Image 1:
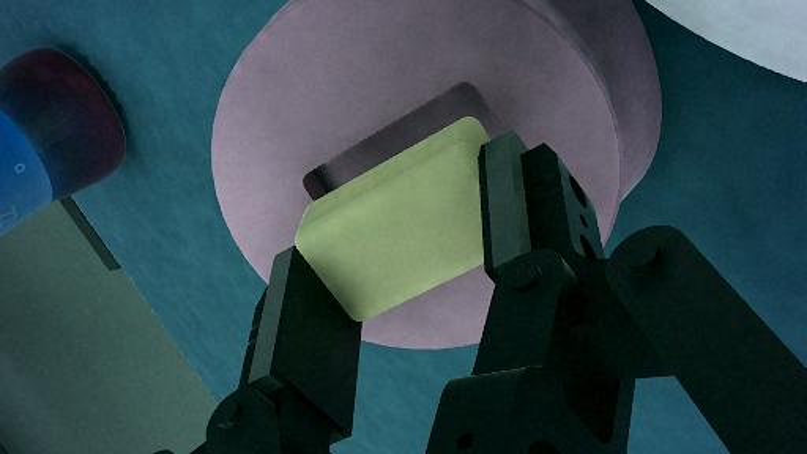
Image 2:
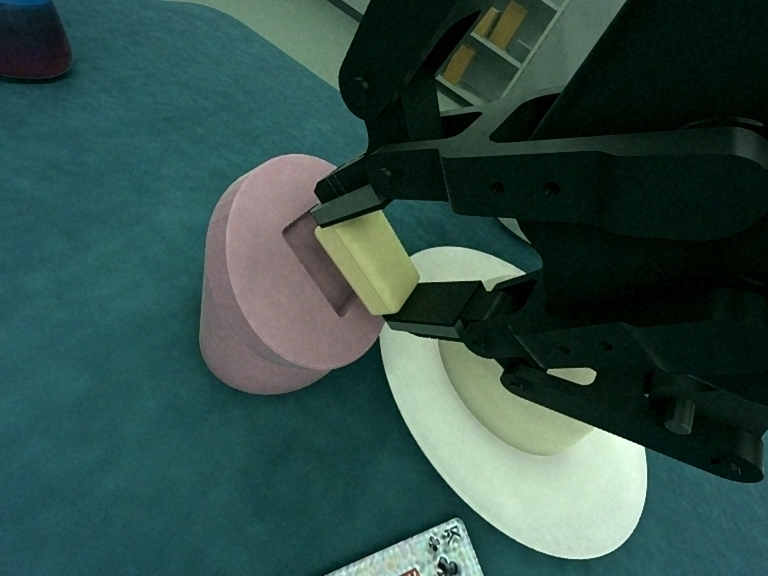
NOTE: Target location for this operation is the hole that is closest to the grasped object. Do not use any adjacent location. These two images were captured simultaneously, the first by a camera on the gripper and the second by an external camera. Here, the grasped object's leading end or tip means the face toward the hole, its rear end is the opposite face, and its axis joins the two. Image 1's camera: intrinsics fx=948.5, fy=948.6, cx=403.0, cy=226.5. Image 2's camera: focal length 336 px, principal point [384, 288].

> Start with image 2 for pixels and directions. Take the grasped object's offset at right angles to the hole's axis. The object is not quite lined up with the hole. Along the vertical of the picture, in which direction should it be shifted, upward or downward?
Upward
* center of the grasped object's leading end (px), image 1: [416, 203]

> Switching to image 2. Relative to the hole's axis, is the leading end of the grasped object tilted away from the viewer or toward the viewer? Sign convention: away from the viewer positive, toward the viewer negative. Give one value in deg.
4.3

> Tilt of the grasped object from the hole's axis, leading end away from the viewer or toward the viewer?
away
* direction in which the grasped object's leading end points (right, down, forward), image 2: [-0.73, 0.13, 0.67]
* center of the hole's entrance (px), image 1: [413, 179]
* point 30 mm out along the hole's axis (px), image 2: [385, 248]
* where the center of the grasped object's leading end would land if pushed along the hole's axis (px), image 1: [422, 174]
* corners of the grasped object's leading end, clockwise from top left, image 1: [301, 205], [473, 109], [536, 201], [367, 286]

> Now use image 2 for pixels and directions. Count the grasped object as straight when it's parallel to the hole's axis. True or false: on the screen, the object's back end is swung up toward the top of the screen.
True
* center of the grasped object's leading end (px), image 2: [358, 260]
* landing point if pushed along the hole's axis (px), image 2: [333, 265]
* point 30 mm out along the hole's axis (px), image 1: [398, 244]
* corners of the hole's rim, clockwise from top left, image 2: [279, 232], [319, 199], [369, 283], [341, 321]
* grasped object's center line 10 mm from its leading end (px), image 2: [375, 255]

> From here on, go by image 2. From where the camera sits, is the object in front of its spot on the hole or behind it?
behind

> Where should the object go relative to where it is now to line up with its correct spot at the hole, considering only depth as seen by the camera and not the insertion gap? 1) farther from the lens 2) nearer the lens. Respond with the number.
2
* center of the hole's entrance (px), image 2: [330, 261]
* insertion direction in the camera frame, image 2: [-0.79, 0.11, 0.61]

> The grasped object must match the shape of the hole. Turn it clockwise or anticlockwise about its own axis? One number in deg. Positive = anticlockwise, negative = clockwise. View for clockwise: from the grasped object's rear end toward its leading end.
-0.3
